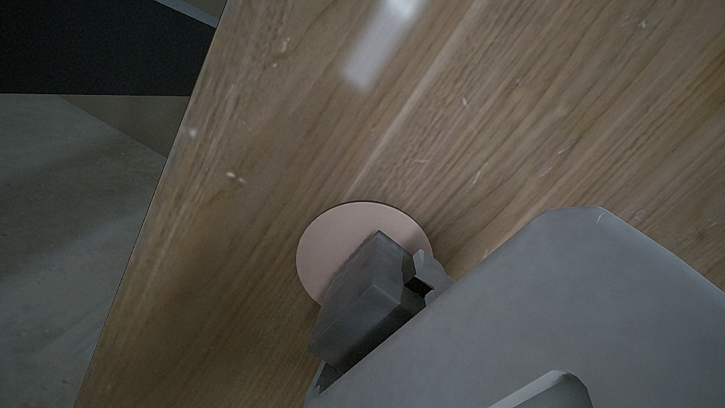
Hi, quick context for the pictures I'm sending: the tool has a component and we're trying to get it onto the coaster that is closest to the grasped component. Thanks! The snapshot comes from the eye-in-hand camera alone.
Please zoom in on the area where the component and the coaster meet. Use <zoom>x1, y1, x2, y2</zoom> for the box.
<zoom>200, 48, 560, 408</zoom>
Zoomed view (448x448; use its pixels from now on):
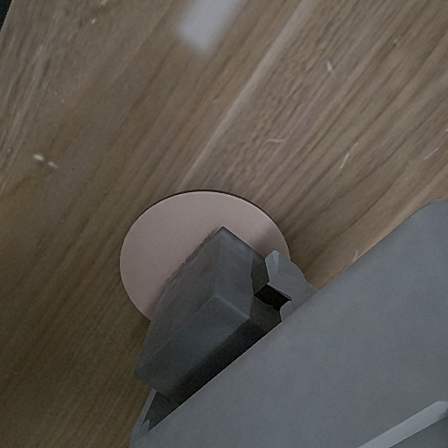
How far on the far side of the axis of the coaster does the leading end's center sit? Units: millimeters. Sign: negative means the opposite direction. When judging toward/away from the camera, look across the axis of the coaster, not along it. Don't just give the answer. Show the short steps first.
Leading end at [231, 289], coaster at [204, 272]
Gap along the axis ≈ 16.1 mm
Pushed straight on, it lands at [230, 272]
Its miss has a component of 0.3 px to the near side
Scale that way ≈ 1.49 px/mm
Offset = 0.3 / 1.49 = 0.2 mm
Answer: -0.2
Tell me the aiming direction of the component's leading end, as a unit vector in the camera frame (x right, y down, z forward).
[0.10, -0.36, 0.93]
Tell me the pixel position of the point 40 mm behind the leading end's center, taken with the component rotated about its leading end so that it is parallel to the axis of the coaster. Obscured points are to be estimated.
[235, 349]
